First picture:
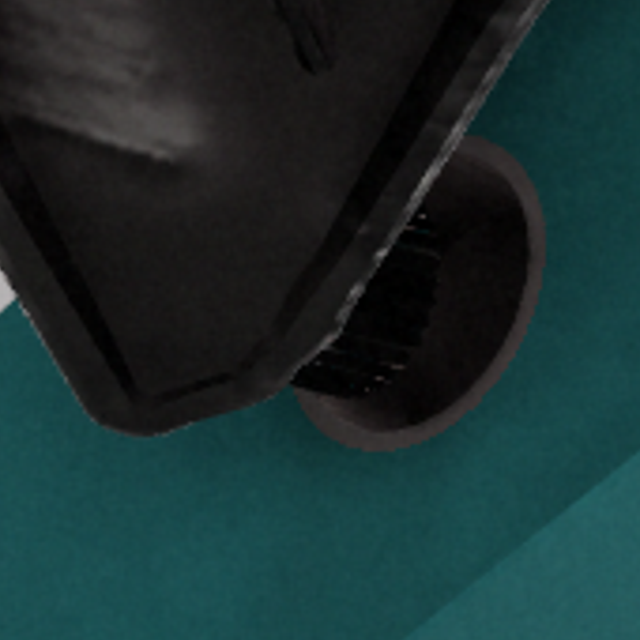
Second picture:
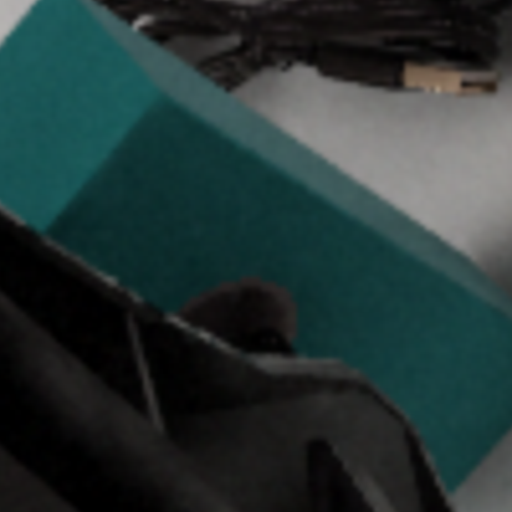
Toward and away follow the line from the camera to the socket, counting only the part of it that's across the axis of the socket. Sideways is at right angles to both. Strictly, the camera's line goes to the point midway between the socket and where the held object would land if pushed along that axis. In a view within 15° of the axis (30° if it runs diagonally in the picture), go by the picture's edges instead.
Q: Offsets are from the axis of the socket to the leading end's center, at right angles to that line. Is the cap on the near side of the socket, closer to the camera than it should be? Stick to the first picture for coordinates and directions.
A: No

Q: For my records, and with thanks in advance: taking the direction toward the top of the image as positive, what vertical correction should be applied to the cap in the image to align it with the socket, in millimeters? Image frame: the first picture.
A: +1.4 mm

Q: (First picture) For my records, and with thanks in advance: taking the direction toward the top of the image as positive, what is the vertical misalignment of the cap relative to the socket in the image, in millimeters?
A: -1.4 mm

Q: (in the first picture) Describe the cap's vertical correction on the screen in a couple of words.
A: Move it up

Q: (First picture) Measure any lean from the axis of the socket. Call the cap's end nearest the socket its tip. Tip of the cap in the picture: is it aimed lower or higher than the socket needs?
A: higher

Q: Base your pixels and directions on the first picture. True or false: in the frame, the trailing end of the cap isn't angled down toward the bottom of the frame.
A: False

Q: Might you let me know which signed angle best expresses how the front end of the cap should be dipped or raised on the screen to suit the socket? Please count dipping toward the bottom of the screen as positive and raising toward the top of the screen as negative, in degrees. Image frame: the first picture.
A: +9°

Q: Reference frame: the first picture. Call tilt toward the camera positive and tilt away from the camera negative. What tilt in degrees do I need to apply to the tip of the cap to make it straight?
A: -7°

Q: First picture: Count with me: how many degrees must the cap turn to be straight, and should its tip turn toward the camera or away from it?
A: 7 degrees, away from the camera.
